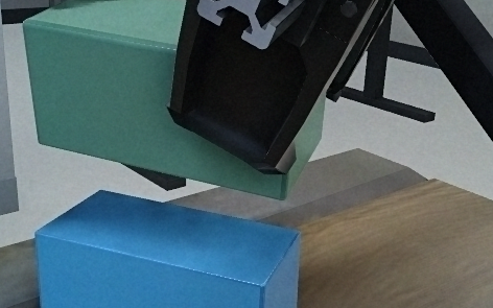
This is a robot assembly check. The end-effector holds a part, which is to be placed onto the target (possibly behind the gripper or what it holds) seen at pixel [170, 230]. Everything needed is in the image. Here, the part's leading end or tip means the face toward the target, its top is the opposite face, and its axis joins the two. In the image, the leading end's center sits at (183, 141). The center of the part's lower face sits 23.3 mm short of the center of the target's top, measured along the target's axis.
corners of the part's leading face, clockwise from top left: (36, 144), (103, 94), (322, 139), (285, 203)
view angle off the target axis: 63°
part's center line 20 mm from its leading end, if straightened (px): (183, 59)
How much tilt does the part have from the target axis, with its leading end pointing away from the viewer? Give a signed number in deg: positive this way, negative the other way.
10
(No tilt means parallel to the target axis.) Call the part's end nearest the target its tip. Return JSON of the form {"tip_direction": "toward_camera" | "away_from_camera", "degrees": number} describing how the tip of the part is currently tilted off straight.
{"tip_direction": "away_from_camera", "degrees": 10}
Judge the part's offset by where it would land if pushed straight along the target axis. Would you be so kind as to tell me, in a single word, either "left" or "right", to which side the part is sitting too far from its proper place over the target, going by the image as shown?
right
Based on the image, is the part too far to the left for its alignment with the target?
No
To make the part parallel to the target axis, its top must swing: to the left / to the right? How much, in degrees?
right, 1°
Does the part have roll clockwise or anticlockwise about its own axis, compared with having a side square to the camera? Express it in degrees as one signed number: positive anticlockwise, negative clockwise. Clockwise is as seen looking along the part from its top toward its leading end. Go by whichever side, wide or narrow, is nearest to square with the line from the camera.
-25
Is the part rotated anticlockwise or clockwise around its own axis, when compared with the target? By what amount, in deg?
anticlockwise, 2°
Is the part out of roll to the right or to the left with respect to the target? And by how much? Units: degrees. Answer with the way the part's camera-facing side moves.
right, 2°
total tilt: 10°
